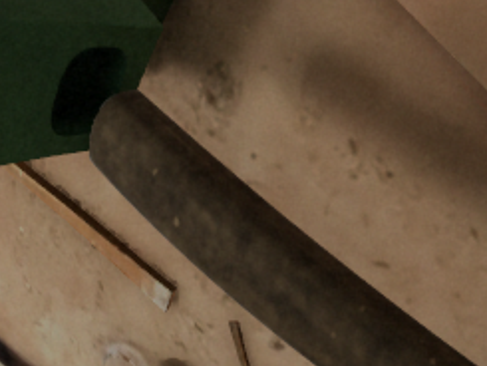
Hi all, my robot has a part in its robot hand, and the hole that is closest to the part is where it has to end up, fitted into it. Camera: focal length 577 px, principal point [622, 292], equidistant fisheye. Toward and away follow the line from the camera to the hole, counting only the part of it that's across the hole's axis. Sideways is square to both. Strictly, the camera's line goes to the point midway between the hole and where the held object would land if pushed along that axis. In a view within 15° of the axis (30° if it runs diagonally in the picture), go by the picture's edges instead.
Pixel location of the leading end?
[109, 120]
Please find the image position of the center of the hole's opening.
[88, 92]
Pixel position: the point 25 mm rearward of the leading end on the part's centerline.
[158, 168]
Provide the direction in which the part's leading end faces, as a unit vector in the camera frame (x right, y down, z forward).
[-0.76, -0.60, -0.26]
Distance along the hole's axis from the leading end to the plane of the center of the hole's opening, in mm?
12 mm
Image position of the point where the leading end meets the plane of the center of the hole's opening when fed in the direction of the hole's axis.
[94, 98]
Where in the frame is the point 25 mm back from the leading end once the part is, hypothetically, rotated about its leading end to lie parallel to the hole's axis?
[146, 172]
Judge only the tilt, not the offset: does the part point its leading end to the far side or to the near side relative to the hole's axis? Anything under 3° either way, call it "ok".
near side
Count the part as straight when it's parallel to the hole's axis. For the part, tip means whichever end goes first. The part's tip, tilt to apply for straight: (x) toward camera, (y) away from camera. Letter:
y
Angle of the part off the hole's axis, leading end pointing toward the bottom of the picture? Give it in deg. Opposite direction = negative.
8
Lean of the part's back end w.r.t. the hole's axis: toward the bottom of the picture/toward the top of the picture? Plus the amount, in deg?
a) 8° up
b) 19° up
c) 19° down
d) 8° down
a
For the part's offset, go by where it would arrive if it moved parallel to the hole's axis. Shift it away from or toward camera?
Toward
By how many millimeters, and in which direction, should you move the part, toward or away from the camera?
4 mm toward the camera
